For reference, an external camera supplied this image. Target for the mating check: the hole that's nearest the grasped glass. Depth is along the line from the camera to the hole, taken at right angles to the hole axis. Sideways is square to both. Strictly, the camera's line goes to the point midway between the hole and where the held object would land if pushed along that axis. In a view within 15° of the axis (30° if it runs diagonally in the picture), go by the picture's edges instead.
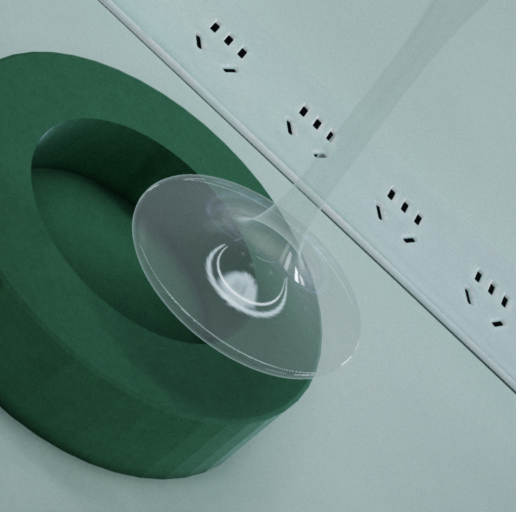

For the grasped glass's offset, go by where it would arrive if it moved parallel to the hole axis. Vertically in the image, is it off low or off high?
Low

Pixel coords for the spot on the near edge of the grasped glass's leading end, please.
(191, 334)

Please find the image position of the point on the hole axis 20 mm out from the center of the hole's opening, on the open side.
(192, 182)

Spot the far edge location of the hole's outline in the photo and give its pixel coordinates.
(202, 179)

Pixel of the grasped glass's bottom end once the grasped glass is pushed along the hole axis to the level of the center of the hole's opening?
(208, 311)

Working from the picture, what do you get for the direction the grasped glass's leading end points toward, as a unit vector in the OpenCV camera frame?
[-0.49, 0.66, 0.57]

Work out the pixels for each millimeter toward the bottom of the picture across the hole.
3.8

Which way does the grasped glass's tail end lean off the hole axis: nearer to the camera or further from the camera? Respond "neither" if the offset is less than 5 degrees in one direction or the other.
neither

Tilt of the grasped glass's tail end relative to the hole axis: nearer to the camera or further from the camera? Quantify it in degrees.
nearer, 1 degree

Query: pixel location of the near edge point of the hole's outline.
(84, 282)

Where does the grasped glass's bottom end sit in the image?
(245, 277)

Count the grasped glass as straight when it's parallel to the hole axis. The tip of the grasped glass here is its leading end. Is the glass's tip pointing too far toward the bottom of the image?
Yes
